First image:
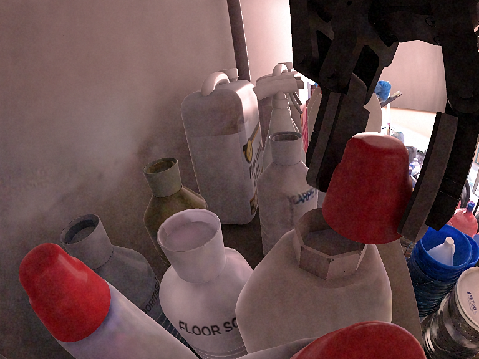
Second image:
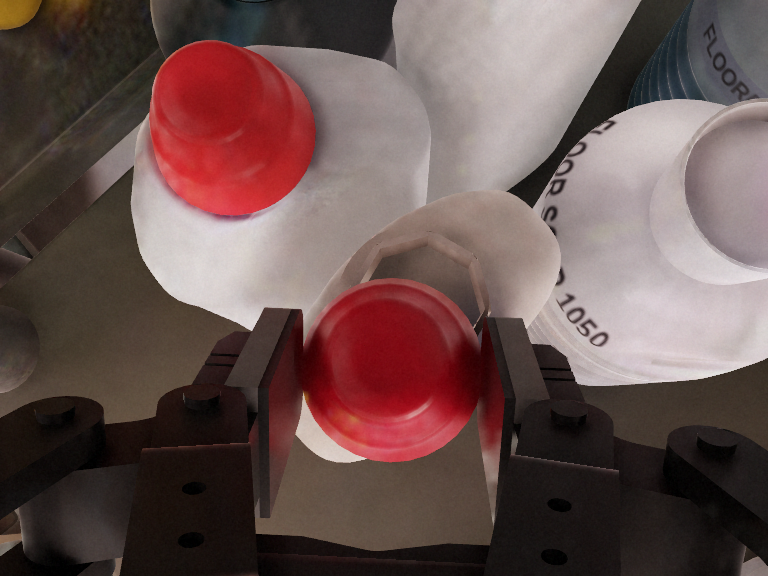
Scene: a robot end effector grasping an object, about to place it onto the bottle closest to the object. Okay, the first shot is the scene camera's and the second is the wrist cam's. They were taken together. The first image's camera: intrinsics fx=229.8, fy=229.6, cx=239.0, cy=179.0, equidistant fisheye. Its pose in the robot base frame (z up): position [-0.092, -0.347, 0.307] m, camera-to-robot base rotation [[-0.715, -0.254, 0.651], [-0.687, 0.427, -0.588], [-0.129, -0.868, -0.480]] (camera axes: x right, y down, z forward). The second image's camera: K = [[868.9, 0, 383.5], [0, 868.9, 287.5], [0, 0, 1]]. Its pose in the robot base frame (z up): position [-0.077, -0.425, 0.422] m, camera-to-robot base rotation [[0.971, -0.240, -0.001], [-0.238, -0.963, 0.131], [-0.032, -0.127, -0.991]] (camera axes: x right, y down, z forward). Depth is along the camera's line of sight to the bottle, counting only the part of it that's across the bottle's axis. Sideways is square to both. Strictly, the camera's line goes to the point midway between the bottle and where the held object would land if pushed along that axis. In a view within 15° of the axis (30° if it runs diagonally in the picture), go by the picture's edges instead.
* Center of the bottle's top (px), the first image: (332, 229)
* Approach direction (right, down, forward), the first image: [0.13, 0.87, 0.48]
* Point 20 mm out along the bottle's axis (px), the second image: (420, 287)
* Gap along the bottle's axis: 2.9 mm
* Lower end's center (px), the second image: (391, 368)
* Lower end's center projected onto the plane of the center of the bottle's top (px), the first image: (365, 218)
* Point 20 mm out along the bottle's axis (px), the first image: (339, 180)
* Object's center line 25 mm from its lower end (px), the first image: (377, 150)
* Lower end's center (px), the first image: (366, 212)
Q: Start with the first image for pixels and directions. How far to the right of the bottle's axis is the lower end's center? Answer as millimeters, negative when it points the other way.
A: 11.2
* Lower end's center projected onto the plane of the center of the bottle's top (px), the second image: (391, 369)
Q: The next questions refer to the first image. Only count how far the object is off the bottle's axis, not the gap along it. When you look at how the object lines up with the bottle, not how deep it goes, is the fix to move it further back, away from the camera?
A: No
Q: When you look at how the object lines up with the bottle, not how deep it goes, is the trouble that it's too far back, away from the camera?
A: Yes
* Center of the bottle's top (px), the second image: (419, 300)
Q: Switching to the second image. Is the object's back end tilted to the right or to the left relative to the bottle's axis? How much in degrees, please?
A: 0°
